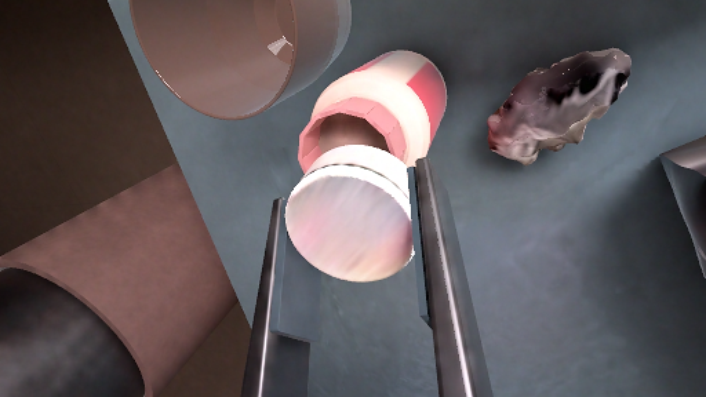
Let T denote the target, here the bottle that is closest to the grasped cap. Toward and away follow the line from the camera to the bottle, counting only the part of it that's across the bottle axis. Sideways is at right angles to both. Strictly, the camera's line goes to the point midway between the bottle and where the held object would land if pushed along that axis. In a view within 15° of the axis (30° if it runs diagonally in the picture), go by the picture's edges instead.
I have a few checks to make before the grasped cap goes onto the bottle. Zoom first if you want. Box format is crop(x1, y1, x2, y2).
crop(290, 90, 540, 340)
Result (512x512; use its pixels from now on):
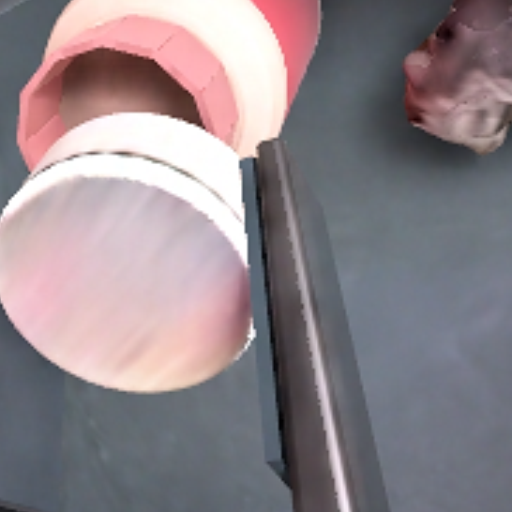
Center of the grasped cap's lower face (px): (148, 224)
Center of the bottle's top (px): (114, 144)
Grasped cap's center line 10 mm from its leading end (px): (134, 257)
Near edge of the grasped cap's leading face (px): (219, 136)
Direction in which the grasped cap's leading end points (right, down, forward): [0.23, -0.52, 0.82]
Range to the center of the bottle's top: 12.7 cm
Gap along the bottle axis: 3.0 mm
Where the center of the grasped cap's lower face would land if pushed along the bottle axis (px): (153, 216)
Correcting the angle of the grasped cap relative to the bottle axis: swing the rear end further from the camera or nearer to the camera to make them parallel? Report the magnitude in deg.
0°
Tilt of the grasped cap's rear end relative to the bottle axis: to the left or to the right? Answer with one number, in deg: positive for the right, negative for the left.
6
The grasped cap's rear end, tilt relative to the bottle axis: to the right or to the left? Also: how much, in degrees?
6° right
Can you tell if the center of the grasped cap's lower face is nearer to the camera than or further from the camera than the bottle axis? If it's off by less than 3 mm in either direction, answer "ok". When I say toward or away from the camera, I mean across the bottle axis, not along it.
Further
